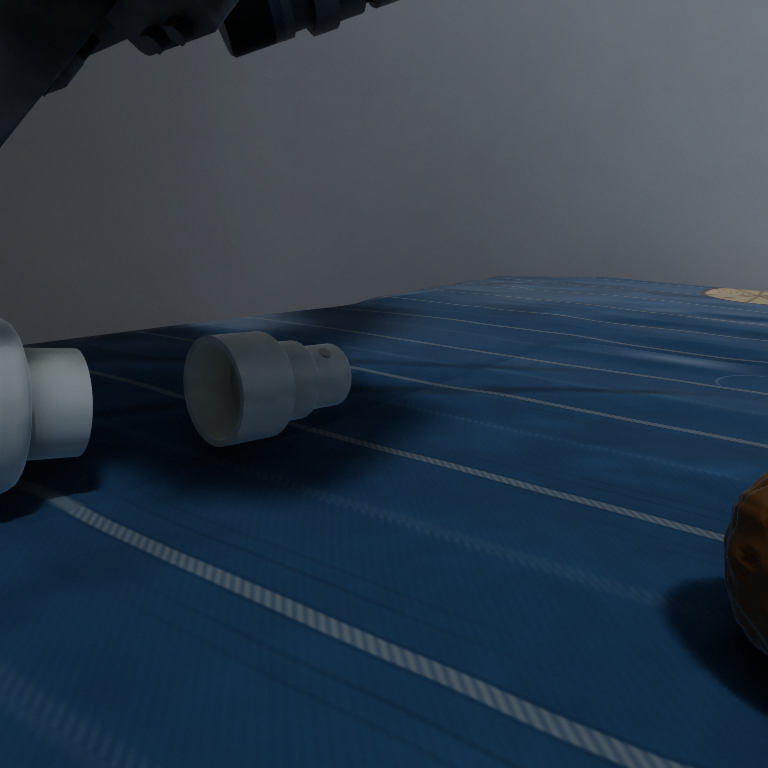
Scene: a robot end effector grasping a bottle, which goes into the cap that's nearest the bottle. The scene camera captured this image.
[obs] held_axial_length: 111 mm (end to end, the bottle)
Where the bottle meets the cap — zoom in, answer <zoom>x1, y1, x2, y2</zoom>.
<zoom>0, 210, 370, 580</zoom>
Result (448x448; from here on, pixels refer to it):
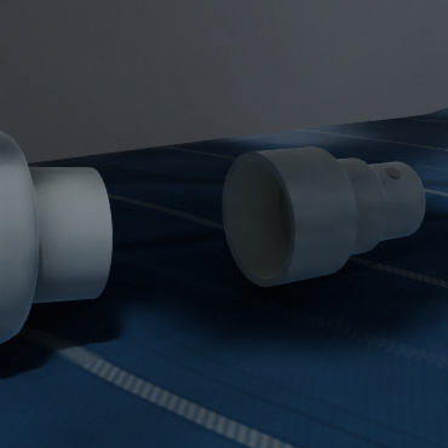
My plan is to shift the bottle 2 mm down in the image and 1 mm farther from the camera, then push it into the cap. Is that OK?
Not yet. Swing the bottle's rear end 6 degrees down in the image and 4 degrees closer to the camera, pivoting on its leading end. Then make that move, and push it straight in.
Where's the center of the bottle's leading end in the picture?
(90, 233)
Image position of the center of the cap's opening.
(256, 219)
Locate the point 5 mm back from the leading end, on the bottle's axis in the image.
(57, 234)
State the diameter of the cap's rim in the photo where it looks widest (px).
121 px
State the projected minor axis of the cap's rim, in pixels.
63 px
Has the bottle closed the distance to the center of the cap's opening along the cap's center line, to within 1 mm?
no
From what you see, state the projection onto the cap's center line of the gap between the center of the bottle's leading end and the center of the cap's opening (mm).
30 mm
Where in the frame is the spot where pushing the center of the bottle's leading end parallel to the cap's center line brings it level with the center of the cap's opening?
(257, 210)
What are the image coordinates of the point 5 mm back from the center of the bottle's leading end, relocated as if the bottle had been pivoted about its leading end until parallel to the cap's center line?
(58, 237)
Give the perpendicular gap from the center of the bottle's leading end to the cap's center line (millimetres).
2 mm
